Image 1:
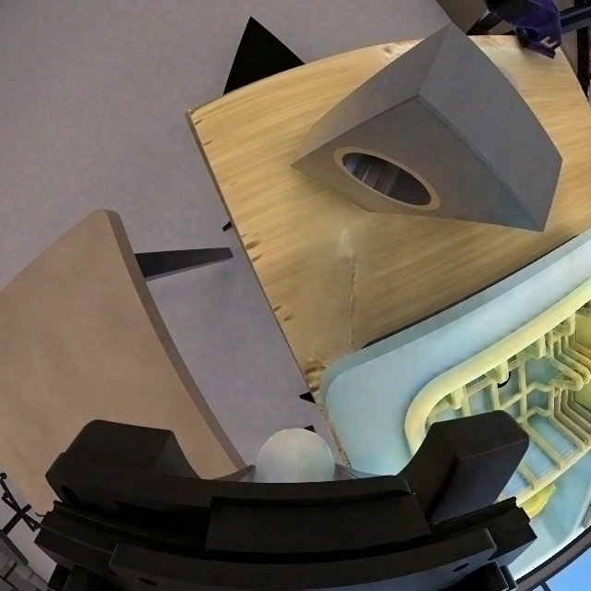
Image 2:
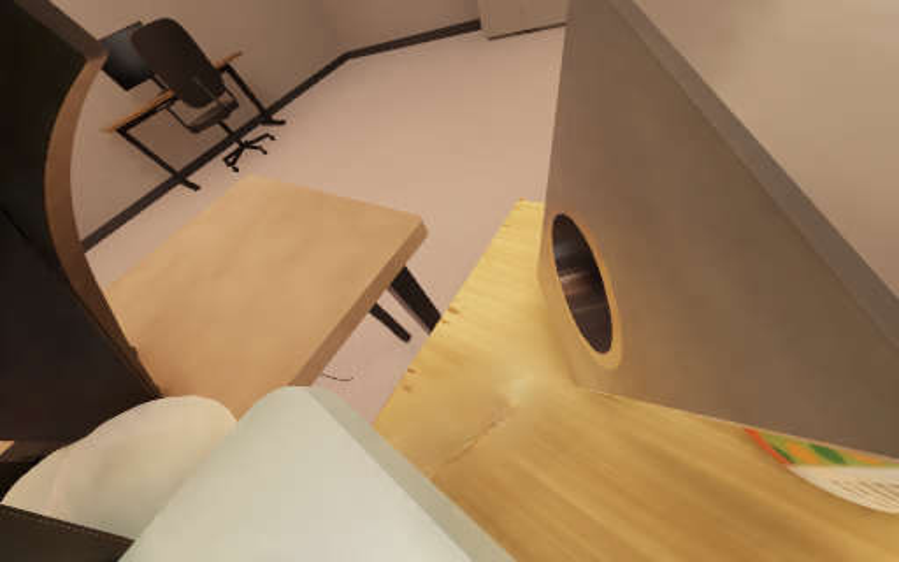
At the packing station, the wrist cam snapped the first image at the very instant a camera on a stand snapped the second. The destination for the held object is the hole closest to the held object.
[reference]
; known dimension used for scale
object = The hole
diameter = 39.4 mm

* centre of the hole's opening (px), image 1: (385, 180)
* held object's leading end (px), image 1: (298, 439)
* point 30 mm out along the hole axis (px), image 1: (353, 245)
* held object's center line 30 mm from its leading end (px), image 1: (294, 479)
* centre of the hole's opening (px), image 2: (575, 282)
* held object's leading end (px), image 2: (206, 427)
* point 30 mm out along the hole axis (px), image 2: (472, 309)
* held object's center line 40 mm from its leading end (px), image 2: (103, 508)
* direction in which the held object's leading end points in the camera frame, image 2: [0.79, -0.62, -0.01]
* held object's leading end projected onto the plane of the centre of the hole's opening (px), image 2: (611, 341)
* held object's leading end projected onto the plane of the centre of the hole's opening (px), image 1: (428, 203)

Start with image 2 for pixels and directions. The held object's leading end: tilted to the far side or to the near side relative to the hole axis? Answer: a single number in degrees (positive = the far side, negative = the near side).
4

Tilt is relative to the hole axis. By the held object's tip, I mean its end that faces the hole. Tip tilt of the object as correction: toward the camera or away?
As correction, the tip should be tilted 4° toward the camera.

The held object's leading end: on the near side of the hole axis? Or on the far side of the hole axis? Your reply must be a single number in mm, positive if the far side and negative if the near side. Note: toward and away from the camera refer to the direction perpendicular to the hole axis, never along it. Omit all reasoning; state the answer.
-11.5

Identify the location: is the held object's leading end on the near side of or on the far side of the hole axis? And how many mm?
near side, 11.5 mm

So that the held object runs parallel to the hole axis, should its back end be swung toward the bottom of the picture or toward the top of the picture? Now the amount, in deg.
up, 24°

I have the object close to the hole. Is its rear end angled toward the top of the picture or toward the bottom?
Bottom

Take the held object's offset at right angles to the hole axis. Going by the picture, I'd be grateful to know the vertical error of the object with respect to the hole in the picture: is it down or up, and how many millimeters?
Down, 15.8 mm

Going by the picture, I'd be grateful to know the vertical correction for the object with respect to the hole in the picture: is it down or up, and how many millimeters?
Up, 15.8 mm

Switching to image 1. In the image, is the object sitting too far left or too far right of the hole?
Right

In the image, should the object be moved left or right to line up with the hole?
Left
